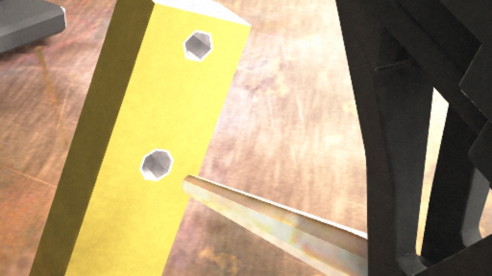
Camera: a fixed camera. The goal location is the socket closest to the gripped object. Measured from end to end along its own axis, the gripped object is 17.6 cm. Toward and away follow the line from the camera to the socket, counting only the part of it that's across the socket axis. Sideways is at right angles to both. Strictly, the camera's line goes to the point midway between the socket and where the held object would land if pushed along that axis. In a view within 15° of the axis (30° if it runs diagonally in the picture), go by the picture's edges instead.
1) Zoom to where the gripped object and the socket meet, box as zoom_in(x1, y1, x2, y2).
zoom_in(90, 80, 270, 260)
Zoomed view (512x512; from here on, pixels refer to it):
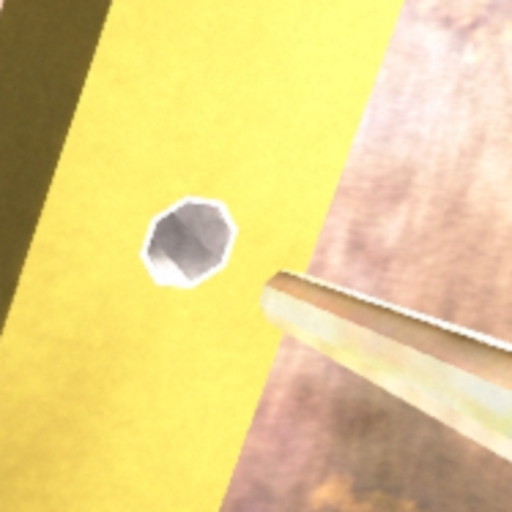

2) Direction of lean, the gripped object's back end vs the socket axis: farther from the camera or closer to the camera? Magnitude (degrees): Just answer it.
closer, 4°

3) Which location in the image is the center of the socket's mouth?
(189, 242)

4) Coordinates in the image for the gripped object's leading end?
(283, 297)

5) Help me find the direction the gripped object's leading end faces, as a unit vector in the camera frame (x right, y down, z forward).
[-0.58, -0.20, 0.79]

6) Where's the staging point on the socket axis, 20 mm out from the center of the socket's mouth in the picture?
(267, 327)

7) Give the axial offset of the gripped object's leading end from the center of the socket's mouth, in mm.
17.2 mm

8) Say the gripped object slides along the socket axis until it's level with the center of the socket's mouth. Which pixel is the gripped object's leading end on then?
(215, 225)
